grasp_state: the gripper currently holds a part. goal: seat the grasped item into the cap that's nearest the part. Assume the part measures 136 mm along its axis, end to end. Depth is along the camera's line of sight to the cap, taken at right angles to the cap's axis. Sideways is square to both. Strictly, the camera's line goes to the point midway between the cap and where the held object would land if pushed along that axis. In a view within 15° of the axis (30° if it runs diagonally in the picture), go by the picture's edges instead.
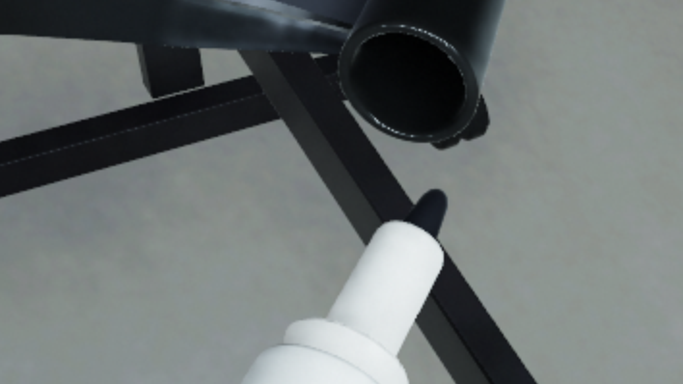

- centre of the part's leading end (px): (440, 191)
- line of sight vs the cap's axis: 39°
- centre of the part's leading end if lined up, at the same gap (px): (397, 111)
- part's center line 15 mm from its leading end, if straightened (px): (407, 290)
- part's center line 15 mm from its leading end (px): (381, 300)
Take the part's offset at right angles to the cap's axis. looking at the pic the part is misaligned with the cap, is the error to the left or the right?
to the right
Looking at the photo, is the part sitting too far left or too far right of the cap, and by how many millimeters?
Too far right, 7 mm
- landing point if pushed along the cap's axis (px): (449, 166)
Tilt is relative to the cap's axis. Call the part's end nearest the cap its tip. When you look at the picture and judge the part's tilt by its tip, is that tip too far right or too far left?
The tip is too far right.
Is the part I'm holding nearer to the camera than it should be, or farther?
It's farther than it should be.
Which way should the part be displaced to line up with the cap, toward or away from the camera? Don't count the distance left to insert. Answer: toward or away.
toward
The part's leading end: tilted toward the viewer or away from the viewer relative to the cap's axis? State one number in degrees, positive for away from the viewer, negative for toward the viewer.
-12
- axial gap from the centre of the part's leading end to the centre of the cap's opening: 4 mm
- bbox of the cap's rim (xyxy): [349, 34, 464, 134]
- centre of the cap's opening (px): (407, 86)
